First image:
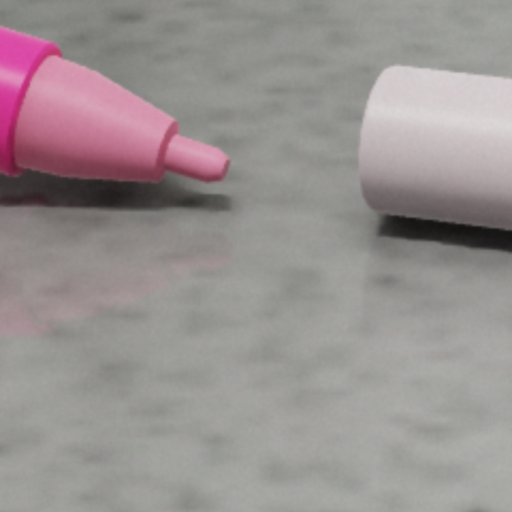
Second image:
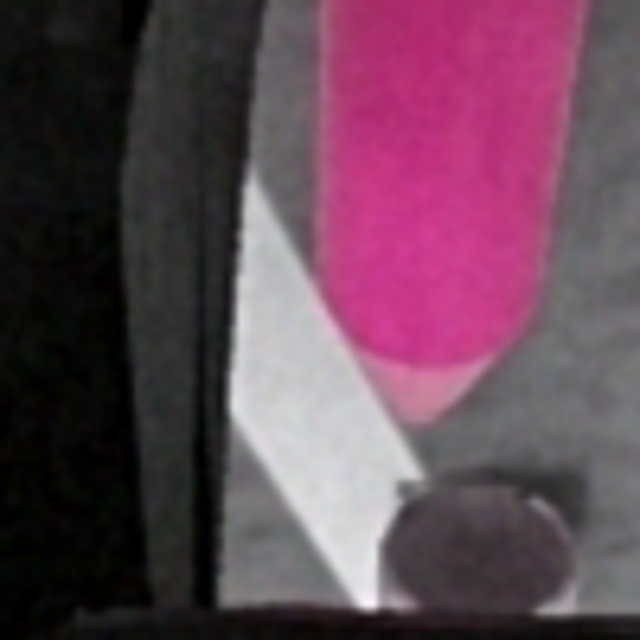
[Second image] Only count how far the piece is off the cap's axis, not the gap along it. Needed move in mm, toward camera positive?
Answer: 2.6 mm

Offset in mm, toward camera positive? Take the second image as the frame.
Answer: -2.6 mm

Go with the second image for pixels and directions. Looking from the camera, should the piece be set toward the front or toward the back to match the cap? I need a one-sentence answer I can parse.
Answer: It should be set toward the front.

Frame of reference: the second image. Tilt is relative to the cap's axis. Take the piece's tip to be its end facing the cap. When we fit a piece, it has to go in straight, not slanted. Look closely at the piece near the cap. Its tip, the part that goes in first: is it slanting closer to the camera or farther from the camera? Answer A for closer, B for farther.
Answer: B

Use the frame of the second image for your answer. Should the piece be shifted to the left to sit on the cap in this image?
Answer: No
